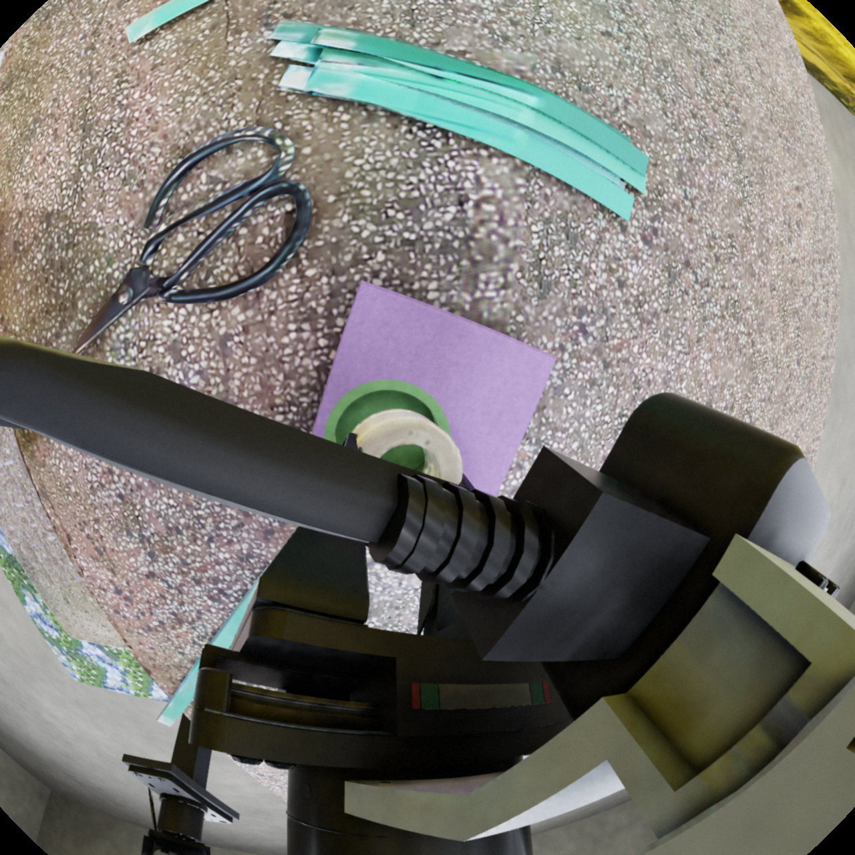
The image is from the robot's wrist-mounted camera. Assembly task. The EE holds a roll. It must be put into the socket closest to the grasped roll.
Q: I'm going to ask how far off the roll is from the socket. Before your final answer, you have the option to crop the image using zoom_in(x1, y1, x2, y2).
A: zoom_in(280, 340, 490, 550)
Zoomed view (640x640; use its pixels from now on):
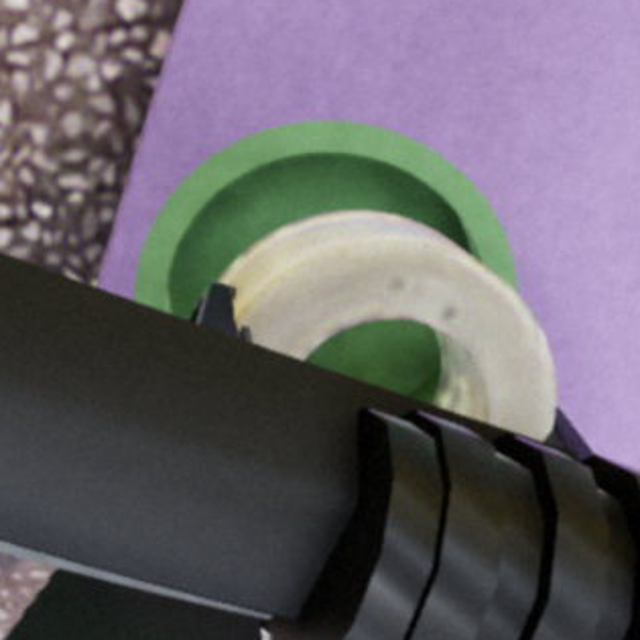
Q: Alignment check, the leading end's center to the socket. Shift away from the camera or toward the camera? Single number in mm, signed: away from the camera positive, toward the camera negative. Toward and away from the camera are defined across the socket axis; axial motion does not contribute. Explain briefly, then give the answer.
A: Leading end at (350, 370), socket at (328, 310)
Gap along the axis ≈ 13.8 mm
Pushed straight in, it lands at (340, 329)
Its miss has a component of 21.6 px away from the camera
Scale that way ≈ 6.78 px/mm
Offset = 21.6 / 6.78 = 3.2 mm
Answer: -3.2
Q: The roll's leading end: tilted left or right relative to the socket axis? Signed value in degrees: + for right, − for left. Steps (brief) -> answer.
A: Leading end at (350, 370)
10 mm back along its center line: (369, 397)
If it were straight, that would be at (359, 403)
The difference has a component of 11.6 px right
At about 8.37 px/mm, that's 11.6 / 8.37 = 1.4 mm
Its back end leans asin(1.4 / 10) = 8° that way, so its leading end points left
Answer: -8
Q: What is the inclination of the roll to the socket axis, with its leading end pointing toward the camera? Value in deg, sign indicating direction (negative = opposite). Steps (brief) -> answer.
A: Leading end at (350, 370)
10 mm back along its center line: (369, 397)
If it were straight, that would be at (359, 403)
The difference has a component of 3.0 px toward the camera
At about 7.54 px/mm, that's 3.0 / 7.54 = 0.4 mm
Its back end leans asin(0.4 / 10) = 2° that way, so its leading end points away from the camera
Answer: -2
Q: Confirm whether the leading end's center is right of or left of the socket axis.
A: Right
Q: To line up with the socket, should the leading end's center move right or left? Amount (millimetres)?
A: Left, 1.0 mm
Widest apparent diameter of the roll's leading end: 324 px
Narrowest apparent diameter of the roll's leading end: 302 px
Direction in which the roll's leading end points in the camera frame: [-0.30, -0.25, 0.92]
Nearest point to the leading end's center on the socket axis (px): (337, 349)
